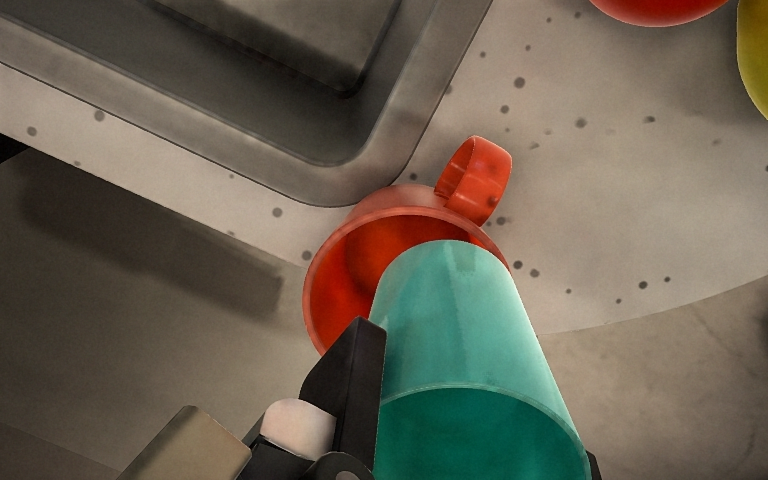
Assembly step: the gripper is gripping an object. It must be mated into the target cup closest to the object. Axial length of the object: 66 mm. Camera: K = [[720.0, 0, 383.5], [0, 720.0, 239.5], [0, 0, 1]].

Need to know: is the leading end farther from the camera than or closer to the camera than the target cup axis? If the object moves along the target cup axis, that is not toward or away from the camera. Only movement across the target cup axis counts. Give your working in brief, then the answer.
Leading end at [445, 300], target cup at [408, 308]
Gap along the axis ≈ 5.1 mm
Pushed straight in, it lands at [444, 291]
Its miss has a component of 14.4 px closer to the camera
Scale that way ≈ 3.31 px/mm
Offset = 14.4 / 3.31 = 4.4 mm
Answer: closer

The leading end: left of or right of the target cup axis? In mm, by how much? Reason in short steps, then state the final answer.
Leading end at [445, 300], target cup at [408, 308]
Gap along the axis ≈ 5.1 mm
Pushed straight in, it lands at [444, 291]
Its miss has a component of 37.0 px right
Scale that way ≈ 3.69 px/mm
Offset = 37.0 / 3.69 = 10.0 mm
Answer: right, 10.0 mm

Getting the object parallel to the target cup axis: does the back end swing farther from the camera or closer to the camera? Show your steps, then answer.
Leading end at [445, 300]
50 mm back along its center line: [452, 431]
If it were straight, that would be at [458, 413]
The difference has a component of 18.7 px farther from the camera
At about 4.16 px/mm, that's 18.7 / 4.16 = 4.5 mm
Its back end leans asin(4.5 / 50) = 5° that way, so its leading end points closer to the camera
Answer: closer

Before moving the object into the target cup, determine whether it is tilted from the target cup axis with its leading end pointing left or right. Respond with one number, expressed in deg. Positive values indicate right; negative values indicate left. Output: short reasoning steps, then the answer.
Leading end at [445, 300]
50 mm back along its center line: [452, 431]
If it were straight, that would be at [458, 413]
The difference has a component of 6.2 px left
At about 5.01 px/mm, that's 6.2 / 5.01 = 1.2 mm
Its back end leans asin(1.2 / 50) = 1° that way, so its leading end points right
Answer: 1

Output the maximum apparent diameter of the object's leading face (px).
141 px

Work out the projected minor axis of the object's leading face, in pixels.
119 px

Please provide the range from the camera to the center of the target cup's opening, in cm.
19.7 cm

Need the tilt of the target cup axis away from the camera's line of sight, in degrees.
27 degrees

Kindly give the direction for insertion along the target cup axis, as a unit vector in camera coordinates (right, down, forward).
[0.03, -0.37, 0.93]

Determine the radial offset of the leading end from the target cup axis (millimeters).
10.9 mm
